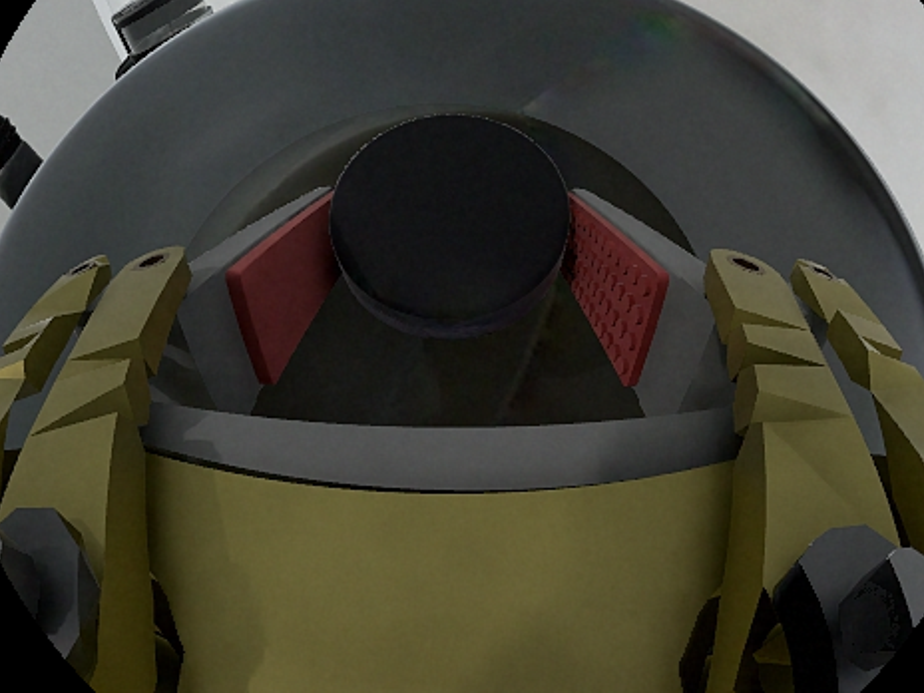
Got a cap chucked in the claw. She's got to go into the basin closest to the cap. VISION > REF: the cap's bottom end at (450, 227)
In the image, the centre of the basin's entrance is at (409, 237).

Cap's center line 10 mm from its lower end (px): (449, 207)
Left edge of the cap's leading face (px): (338, 244)
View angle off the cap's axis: 29°
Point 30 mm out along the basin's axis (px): (395, 157)
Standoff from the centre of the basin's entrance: 6.7 mm
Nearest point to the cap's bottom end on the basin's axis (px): (407, 222)
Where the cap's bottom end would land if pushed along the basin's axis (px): (450, 242)
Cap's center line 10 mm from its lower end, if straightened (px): (449, 202)

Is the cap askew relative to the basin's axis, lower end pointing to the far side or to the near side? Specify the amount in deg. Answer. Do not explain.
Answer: Far side, 9°

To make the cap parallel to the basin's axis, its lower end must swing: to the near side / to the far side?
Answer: Near side

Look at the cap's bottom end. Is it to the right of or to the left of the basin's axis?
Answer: Right

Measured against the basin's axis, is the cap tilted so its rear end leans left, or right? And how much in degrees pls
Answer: Left, 2°

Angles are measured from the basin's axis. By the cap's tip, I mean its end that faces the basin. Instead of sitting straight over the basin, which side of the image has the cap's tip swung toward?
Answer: Right

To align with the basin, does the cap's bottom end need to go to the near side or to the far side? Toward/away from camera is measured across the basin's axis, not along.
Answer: Far side

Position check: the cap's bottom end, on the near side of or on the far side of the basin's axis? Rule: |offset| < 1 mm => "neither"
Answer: Near side
